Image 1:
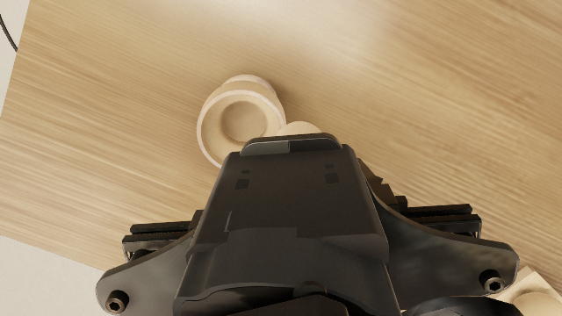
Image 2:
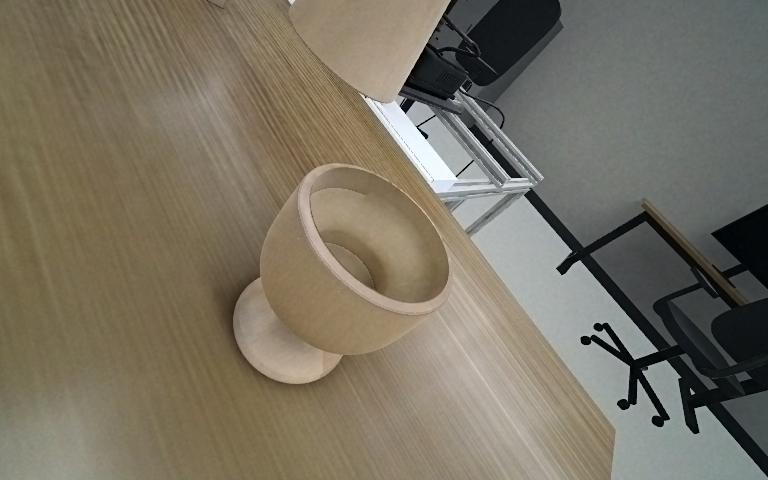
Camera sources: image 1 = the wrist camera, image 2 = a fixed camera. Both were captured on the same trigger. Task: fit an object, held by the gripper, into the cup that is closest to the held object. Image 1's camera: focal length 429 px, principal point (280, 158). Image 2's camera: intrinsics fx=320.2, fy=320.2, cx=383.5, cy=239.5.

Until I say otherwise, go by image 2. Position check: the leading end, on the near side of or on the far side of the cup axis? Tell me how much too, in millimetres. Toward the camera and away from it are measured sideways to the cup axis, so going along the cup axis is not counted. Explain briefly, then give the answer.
Image 2: leading end at (346, 56), cup at (385, 229)
Image 1: leading end at (299, 146), cup at (241, 133)
Let g be the gap along the axis, d the offset away from image 2's camera, and s the offset to the right in image 2
s ≈ -29.5 mm
In image 2 it looks 19.4 mm out along the axis: 0.83 g + 0.54 d + 0.12 s = 19.4
In image 1 it looks 0.5 mm out along the axis: 0.32 g + 0.89 d + 0.34 s = 0.5
Solving: g = 26.0 mm, d = 2.5 mm
=> far side, 2.5 mm
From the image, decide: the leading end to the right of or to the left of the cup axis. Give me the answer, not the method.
left
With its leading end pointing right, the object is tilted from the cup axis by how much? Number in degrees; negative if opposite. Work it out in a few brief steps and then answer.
Leading end at (346, 56)
10 mm back along its center line: (377, 9)
If it were straight, that would be at (374, 6)
The difference has a component of 4.4 px right
At about 5.93 px/mm, that's 4.4 / 5.93 = 0.7 mm
Its tail end leans asin(0.7 / 10) = 4° that way, so its leading end points left
=> -4
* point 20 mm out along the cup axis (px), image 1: (238, 146)
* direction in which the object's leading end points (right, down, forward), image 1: [0.05, -0.37, 0.93]
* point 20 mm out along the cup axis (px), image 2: (437, 174)
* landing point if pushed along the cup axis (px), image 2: (293, 153)
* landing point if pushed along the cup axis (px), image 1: (296, 129)
